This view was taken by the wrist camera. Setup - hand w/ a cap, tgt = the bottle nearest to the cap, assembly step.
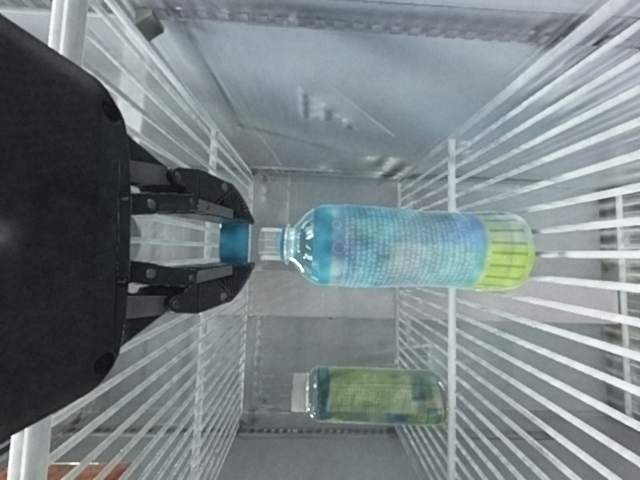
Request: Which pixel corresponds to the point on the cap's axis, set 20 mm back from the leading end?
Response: (221, 242)
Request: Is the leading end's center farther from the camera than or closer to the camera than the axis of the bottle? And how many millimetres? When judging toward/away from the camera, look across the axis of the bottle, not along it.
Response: Can't tell exactly from this view: somewhere between 10.0 mm closer and 6.0 mm farther. A closer look or another angle would help.
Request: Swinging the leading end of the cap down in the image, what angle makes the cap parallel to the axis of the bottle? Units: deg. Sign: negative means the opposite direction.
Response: +1.4
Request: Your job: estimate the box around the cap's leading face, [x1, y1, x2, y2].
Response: [248, 223, 249, 263]
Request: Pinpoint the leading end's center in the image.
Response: (248, 243)
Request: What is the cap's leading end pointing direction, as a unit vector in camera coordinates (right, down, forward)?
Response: [0.95, 0.02, 0.32]
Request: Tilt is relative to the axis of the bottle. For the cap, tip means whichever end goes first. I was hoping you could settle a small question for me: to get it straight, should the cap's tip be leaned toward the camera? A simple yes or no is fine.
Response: Yes
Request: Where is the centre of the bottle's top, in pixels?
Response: (261, 243)
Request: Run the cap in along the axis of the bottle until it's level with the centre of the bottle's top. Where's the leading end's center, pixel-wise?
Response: (261, 243)
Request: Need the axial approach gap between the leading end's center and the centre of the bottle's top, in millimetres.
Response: 9.7 mm
